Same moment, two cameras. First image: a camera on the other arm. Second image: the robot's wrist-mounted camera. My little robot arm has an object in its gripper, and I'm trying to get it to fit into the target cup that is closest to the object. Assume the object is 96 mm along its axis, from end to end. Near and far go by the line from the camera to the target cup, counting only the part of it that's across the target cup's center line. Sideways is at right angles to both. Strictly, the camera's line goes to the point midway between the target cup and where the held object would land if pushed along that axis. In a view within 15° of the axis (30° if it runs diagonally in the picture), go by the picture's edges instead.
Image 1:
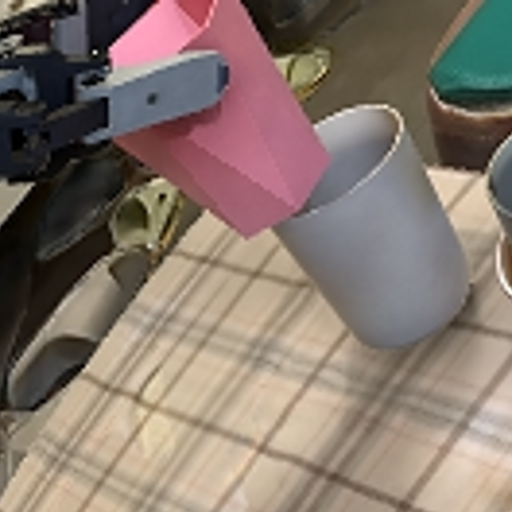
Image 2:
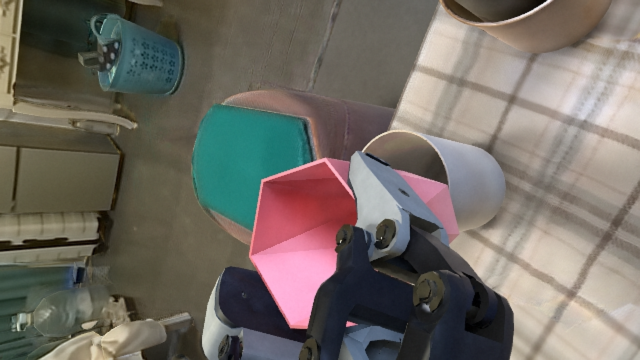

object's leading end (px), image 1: (278, 187)
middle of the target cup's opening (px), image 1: (326, 160)
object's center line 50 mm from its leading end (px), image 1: (214, 115)
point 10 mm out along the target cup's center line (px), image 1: (317, 144)
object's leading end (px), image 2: (414, 216)
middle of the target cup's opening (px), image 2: (395, 187)
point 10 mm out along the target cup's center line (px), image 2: (386, 187)
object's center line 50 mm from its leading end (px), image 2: (369, 229)
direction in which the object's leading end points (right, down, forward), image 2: [0.63, -0.05, 0.77]
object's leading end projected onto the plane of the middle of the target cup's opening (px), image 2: (418, 215)
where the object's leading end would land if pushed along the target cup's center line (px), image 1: (283, 195)

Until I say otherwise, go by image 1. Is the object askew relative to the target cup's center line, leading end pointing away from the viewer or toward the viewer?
away

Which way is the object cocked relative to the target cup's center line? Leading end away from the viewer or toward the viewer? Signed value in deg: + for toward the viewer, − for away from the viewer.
-2

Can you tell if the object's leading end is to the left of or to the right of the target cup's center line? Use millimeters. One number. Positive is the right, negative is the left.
-23.4

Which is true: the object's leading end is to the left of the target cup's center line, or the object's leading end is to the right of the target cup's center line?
left

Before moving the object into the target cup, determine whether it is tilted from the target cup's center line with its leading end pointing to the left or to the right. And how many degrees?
right, 6°

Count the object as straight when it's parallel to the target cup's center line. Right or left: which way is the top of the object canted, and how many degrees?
Left, 6 degrees

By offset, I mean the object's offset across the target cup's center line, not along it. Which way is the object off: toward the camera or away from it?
Toward the camera, 3.0 mm.

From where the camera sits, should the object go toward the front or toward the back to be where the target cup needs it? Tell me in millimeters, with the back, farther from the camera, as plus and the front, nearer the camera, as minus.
+3.0 mm
